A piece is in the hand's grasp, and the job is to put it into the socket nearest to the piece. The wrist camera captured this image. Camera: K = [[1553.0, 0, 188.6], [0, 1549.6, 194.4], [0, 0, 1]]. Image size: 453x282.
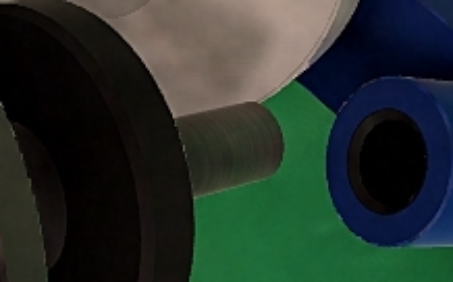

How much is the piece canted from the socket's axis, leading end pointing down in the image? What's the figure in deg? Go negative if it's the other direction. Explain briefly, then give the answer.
Leading end at (260, 139)
20 mm back along its center line: (110, 176)
If it were straight, that would be at (105, 135)
The difference has a component of 40.5 px down in the image
At about 10.9 px/mm, that's 40.5 / 10.9 = 3.7 mm
Its back end leans asin(3.7 / 20) = 11° that way, so its leading end points up in the image
Final answer: -11
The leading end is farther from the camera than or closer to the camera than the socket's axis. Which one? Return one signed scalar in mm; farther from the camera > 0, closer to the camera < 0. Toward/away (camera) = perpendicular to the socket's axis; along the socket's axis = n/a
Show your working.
Leading end at (260, 139), socket at (386, 161)
Gap along the axis ≈ 7.6 mm
Pushed straight in, it lands at (311, 140)
Its miss has a component of 75.2 px farther from the camera
Scale that way ≈ 7.42 px/mm
Offset = 75.2 / 7.42 = 10.1 mm
Final answer: 10.1
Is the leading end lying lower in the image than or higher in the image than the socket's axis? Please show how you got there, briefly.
Leading end at (260, 139), socket at (386, 161)
Gap along the axis ≈ 7.6 mm
Pushed straight in, it lands at (311, 140)
Its miss has a component of 18.9 px up in the image
Scale that way ≈ 9.87 px/mm
Offset = 18.9 / 9.87 = 1.9 mm
Final answer: higher
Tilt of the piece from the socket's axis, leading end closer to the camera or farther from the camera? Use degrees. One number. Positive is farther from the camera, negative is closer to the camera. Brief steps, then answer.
If it were straight, the piece would be seen about 45° from end-on
It's seen about 45° from end-on
Its back end leans 45 - 45 = 0°
Final answer: 0
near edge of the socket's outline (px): (421, 161)
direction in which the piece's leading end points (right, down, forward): [0.72, -0.19, 0.67]
